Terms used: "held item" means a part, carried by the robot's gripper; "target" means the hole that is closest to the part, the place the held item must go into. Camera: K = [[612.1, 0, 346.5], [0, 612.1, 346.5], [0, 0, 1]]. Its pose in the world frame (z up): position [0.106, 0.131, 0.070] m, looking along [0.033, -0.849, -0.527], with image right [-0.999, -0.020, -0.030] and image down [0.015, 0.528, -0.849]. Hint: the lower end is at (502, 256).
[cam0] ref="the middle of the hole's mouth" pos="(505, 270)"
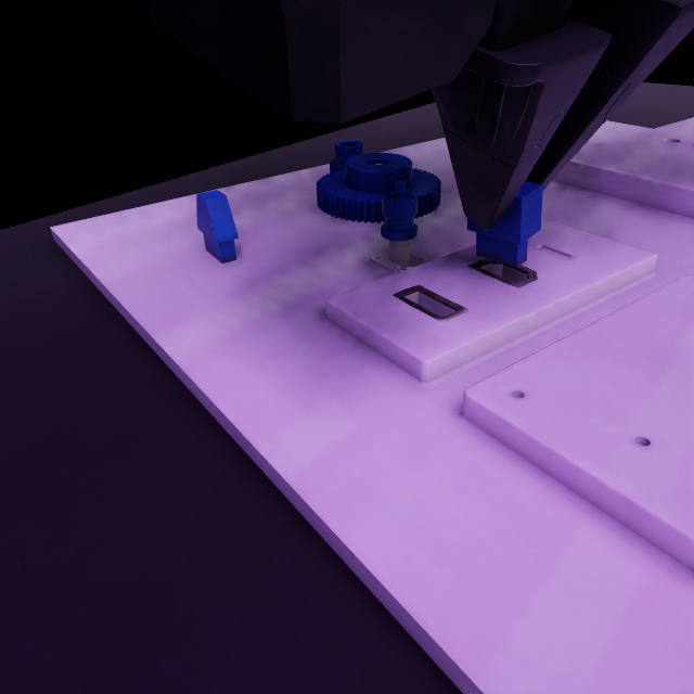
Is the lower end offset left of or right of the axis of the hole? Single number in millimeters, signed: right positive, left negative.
-2
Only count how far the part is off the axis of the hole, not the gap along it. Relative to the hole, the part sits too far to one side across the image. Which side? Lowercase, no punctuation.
left
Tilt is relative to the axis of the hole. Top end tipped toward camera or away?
toward
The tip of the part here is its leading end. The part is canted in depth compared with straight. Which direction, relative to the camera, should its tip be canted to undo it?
Toward the camera
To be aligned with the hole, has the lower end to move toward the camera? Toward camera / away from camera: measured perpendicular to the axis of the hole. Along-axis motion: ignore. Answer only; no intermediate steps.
no
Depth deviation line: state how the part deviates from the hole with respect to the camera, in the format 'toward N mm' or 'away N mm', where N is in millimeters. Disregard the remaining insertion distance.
toward 2 mm
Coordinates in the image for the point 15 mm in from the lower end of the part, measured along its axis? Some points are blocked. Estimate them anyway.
(503, 216)
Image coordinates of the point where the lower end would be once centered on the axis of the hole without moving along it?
(507, 253)
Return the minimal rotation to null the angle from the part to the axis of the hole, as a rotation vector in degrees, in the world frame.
[6, -6, 0]
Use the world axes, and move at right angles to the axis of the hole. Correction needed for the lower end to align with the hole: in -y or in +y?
-y
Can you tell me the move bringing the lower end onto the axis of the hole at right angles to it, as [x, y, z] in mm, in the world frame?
[-2.1, -2.0, 0.0]
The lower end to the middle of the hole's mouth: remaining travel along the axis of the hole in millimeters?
6 mm
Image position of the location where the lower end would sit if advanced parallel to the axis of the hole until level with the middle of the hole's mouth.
(501, 273)
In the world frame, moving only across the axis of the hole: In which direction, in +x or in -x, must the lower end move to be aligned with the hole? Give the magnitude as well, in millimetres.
-x, 2 mm
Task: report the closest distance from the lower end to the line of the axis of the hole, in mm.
3 mm
